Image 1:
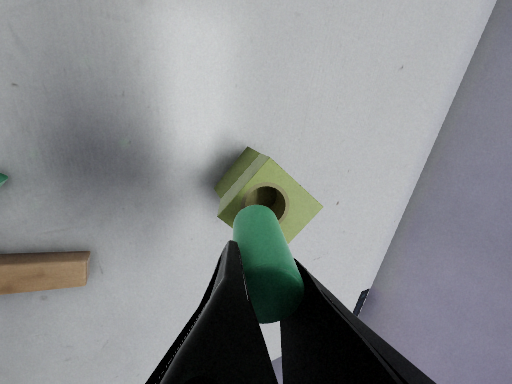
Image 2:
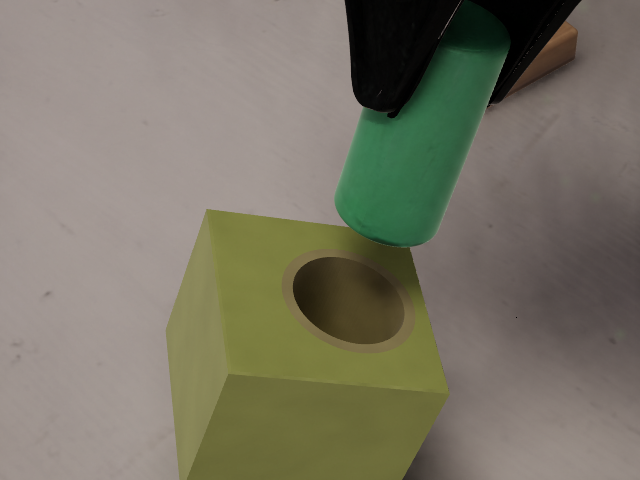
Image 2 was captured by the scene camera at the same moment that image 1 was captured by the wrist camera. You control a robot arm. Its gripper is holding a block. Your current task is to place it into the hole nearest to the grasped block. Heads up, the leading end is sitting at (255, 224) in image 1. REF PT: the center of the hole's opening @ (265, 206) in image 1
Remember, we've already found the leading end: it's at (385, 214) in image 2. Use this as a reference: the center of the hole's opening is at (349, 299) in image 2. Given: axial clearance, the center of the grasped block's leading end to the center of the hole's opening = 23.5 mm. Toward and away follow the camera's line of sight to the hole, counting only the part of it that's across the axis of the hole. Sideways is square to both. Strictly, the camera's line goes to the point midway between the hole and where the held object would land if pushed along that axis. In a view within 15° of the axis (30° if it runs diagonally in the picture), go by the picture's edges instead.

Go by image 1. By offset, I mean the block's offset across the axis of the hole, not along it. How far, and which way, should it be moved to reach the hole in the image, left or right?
11.7 mm right
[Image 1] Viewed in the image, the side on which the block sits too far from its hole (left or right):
Left
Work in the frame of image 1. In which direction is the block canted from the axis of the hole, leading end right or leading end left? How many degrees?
3 deg right
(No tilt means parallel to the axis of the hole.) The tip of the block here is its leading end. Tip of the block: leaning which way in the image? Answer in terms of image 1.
Right
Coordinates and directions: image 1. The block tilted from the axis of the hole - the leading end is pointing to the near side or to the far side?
Near side
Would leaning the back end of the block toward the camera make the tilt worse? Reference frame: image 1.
No
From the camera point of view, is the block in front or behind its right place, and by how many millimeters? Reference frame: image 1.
Behind, 0.8 mm
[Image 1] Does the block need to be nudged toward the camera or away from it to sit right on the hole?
Toward it
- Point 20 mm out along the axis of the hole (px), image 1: (269, 215)
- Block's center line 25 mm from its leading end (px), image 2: (411, 140)
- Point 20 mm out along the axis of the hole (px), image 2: (372, 248)
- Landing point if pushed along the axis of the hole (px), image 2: (358, 273)
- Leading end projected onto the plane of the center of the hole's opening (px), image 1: (252, 212)
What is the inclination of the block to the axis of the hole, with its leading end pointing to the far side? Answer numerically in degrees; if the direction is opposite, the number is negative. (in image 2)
-3
